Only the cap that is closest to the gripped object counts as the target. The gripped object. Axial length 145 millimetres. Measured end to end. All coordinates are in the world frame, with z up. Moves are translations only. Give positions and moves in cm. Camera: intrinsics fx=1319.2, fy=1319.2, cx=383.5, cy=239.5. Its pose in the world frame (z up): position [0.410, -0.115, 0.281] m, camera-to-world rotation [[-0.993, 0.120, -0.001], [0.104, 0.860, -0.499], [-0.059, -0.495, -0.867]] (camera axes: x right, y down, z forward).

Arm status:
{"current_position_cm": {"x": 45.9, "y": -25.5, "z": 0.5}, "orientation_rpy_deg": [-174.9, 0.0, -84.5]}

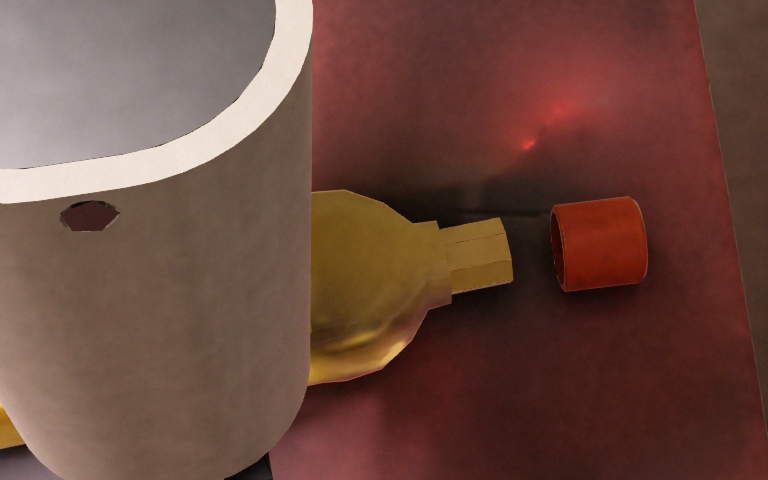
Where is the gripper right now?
{"x": 45.9, "y": -25.5, "z": 0.5}
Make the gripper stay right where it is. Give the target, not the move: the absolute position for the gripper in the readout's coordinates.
{"x": 45.9, "y": -25.5, "z": 0.5}
